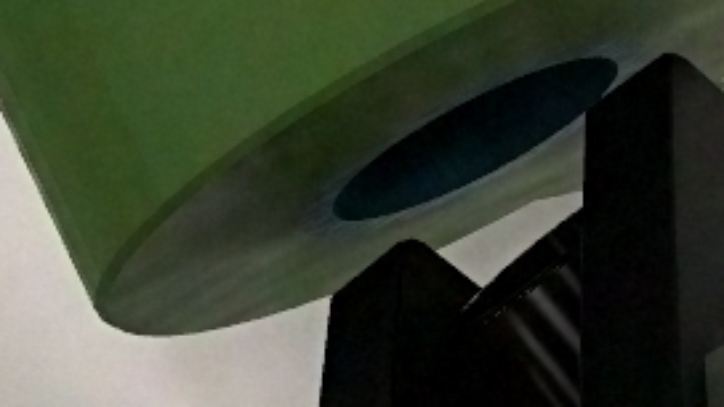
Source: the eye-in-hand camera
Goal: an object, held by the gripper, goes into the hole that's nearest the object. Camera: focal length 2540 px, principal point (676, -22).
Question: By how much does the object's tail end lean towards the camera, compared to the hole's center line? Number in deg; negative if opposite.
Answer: -17.6
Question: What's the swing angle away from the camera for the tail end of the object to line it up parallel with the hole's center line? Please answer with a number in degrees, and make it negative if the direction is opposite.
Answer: -17.6
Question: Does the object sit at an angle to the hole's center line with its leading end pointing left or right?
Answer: left
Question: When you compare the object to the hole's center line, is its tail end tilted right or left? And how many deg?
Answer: right, 10.9°
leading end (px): (540, 255)
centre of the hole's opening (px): (477, 140)
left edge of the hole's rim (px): (334, 215)
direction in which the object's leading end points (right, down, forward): [-0.62, -0.78, -0.07]
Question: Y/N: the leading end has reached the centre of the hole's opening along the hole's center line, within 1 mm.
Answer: no
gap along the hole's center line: 8.4 mm
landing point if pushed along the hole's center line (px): (479, 139)
